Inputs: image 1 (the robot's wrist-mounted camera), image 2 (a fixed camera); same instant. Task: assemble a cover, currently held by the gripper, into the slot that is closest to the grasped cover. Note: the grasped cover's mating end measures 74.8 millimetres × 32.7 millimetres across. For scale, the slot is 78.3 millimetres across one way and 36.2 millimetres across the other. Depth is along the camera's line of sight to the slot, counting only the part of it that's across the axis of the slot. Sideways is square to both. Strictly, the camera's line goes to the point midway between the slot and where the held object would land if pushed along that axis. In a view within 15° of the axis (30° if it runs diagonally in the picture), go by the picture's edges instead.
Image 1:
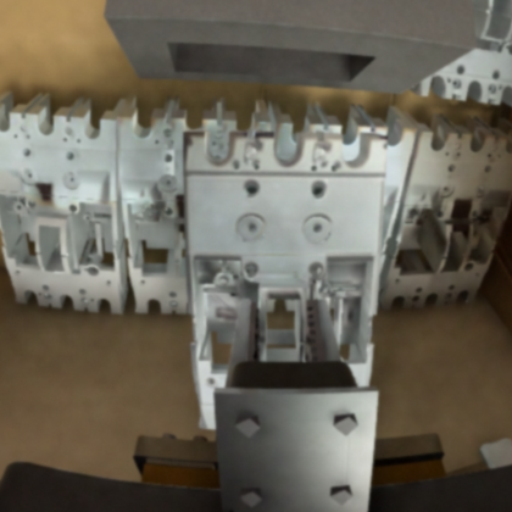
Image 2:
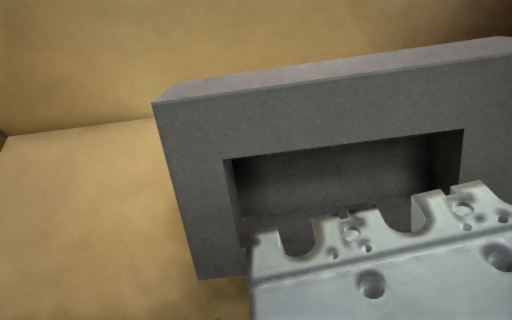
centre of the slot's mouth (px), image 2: (342, 193)
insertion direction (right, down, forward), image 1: [0.02, -1.00, 0.08]
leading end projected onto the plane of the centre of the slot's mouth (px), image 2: (365, 194)
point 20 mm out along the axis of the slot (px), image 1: (267, 111)
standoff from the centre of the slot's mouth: 27.5 mm
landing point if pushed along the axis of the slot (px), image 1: (286, 65)
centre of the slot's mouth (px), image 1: (268, 62)
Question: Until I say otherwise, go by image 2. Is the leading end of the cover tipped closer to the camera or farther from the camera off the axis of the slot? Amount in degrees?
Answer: closer, 12 deg
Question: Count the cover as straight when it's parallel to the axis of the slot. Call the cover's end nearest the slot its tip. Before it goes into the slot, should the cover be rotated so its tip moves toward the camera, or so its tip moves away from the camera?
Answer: It should be rotated so its tip moves away from the camera.
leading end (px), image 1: (285, 131)
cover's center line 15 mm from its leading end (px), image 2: (419, 292)
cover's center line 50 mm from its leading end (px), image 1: (282, 253)
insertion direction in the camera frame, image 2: [0.00, -0.39, 0.92]
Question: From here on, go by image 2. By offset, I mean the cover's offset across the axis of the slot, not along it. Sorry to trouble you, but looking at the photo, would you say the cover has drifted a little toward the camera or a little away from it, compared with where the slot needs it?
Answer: away
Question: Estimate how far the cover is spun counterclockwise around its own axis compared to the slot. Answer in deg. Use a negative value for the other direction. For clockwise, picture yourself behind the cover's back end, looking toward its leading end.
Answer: 7
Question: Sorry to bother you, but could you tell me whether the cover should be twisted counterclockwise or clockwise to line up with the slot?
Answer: Clockwise
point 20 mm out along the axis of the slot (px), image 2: (358, 226)
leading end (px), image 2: (394, 243)
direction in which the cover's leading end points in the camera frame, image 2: [-0.05, -0.56, 0.83]
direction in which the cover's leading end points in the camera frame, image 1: [0.03, -0.99, -0.13]
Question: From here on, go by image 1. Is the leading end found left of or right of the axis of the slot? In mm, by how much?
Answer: right, 7.3 mm
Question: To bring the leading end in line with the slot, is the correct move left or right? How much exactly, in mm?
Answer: left, 7.3 mm
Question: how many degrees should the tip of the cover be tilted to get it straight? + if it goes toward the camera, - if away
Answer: -12°
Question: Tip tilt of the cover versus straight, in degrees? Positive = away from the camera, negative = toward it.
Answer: -12°
